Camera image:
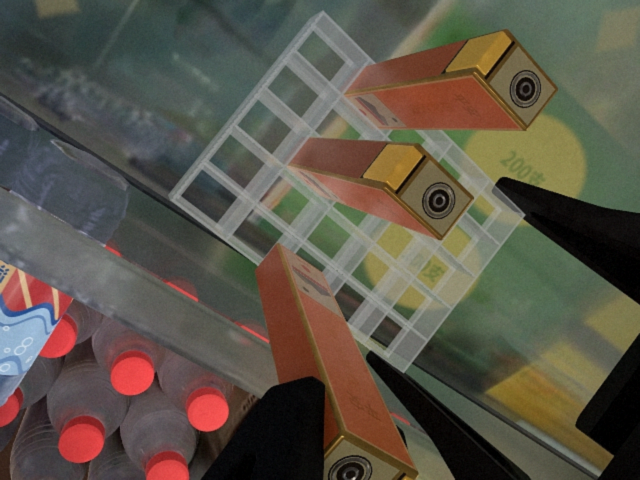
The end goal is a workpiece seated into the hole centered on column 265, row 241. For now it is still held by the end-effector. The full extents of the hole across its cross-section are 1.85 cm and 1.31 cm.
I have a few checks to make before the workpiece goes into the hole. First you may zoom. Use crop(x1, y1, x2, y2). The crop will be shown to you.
crop(160, 180, 410, 430)
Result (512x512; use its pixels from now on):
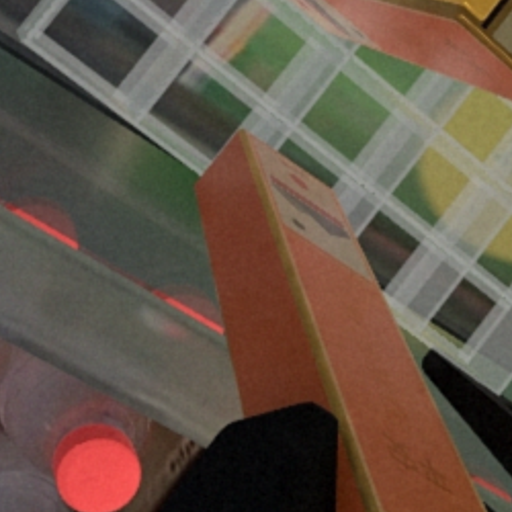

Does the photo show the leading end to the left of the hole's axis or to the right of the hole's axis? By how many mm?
Right, 4.3 mm

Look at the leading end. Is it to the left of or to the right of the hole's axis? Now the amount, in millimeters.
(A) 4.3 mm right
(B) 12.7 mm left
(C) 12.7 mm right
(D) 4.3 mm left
A

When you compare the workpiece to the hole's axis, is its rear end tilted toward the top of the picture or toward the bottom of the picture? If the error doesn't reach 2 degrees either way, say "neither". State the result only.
Down

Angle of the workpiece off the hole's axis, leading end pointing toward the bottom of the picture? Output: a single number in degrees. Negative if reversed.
-10

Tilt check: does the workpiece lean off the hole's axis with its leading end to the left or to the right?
Right

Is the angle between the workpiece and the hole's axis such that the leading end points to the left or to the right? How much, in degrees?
Right, 6 degrees

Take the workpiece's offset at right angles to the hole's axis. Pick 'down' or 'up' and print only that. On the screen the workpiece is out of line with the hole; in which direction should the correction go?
up

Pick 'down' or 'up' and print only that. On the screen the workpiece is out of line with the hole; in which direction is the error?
down
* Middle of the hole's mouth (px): (216, 125)
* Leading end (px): (264, 188)
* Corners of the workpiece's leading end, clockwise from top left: (240, 124), (335, 190), (287, 249), (190, 186)
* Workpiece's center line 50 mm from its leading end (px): (334, 388)
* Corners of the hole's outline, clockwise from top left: (195, 52), (289, 127), (235, 195), (139, 122)
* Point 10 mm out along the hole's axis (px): (231, 138)
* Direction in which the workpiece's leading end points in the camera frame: [-0.19, -0.36, 0.91]
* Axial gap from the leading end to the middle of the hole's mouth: 11.3 mm
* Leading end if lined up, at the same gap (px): (233, 140)
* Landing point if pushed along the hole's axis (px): (245, 170)
